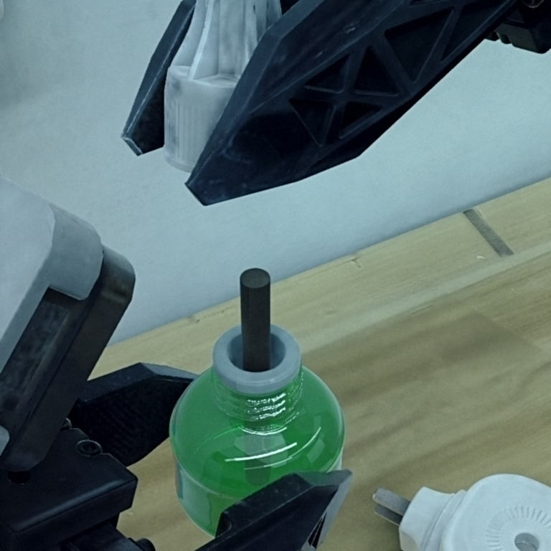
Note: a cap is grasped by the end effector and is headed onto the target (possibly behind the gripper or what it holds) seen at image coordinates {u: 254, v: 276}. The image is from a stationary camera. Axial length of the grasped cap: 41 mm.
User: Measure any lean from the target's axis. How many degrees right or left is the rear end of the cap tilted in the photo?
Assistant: 4° right.
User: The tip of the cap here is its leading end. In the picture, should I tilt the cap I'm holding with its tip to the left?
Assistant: No
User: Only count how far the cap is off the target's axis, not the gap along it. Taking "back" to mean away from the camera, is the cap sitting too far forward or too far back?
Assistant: too far forward
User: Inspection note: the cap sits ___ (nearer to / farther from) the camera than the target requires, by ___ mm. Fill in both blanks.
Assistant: Nearer to, 3 mm
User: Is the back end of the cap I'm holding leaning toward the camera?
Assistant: No.
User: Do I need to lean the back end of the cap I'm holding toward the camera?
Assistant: Yes.
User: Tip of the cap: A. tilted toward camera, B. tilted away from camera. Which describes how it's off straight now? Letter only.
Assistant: A
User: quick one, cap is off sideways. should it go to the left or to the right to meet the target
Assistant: to the right
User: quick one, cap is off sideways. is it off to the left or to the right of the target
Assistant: to the left
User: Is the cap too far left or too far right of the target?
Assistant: left
